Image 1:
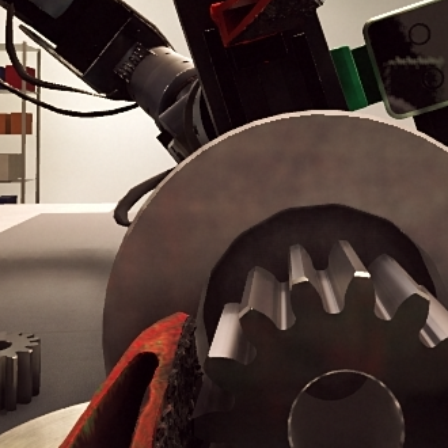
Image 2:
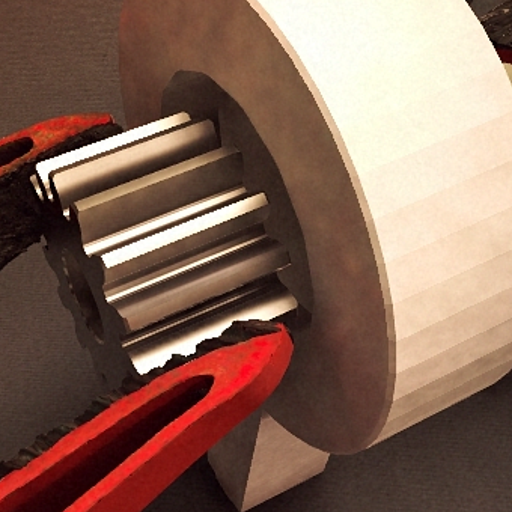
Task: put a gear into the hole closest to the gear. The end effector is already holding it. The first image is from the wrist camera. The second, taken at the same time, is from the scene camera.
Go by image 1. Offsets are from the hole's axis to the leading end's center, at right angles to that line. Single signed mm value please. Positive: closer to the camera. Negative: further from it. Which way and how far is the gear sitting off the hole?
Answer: -3.9
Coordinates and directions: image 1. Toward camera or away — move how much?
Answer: 3.9 mm toward the camera.
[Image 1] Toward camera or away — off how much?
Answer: 3.9 mm away from the camera.
